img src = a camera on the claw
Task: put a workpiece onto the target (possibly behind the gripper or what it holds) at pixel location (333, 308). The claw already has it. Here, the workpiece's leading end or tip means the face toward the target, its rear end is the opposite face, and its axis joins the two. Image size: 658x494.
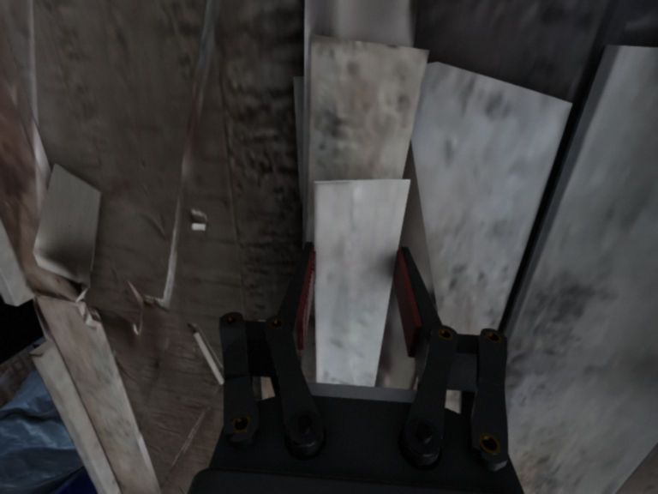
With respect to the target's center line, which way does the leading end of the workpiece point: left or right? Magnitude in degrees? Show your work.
Leading end at [350, 326]
10 mm back along its center line: [351, 336]
If it were straight, that would be at [348, 335]
The difference has a component of 3.4 px right
At about 1.41 px/mm, that's 3.4 / 1.41 = 2.4 mm
Its rear end leans asin(2.4 / 10) = 14° that way, so its leading end points left
So: Left, 14 degrees
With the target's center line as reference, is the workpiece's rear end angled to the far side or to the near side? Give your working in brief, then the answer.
Leading end at [350, 326]
10 mm back along its center line: [351, 336]
If it were straight, that would be at [348, 335]
The difference has a component of 0.4 px to the far side
At about 1.09 px/mm, that's 0.4 / 1.09 = 0.4 mm
Its rear end leans asin(0.4 / 10) = 2° that way, so its leading end points to the near side
So: Far side
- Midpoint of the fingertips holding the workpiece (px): [355, 259]
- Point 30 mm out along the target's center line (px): [325, 332]
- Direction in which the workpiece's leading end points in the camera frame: [-0.05, -0.48, 0.87]
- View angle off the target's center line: 37 degrees
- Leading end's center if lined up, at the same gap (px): [328, 322]
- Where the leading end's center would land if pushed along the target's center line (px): [353, 311]
